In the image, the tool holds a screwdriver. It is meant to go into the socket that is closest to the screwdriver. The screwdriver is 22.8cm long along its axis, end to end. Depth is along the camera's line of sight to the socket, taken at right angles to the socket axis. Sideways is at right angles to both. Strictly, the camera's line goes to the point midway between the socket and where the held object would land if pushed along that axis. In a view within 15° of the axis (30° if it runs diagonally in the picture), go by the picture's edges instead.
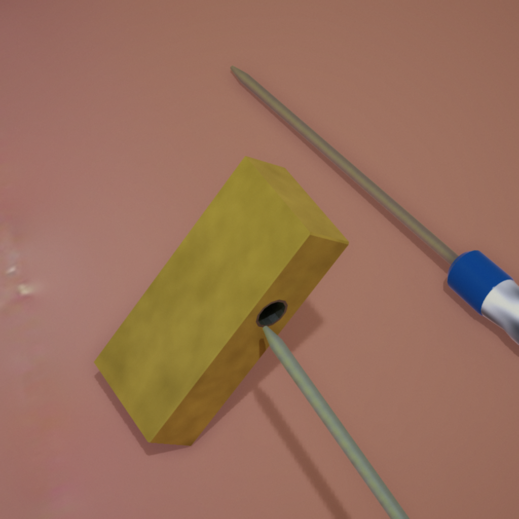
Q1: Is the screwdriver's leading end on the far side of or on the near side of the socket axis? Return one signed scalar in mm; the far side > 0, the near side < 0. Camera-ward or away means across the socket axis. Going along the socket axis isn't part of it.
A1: -2.0

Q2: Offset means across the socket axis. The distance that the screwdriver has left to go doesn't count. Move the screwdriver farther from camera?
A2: Yes

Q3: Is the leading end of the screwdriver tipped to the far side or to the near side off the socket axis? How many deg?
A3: far side, 2.8°

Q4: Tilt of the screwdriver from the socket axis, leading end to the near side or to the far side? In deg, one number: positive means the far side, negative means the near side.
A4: 2.8
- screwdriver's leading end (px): [265, 327]
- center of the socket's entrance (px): [271, 313]
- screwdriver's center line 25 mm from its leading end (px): [307, 388]
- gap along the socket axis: 3.6 mm
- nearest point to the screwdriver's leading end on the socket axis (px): [278, 321]
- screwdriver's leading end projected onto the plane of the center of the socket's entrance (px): [258, 319]
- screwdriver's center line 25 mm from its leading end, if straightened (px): [311, 387]
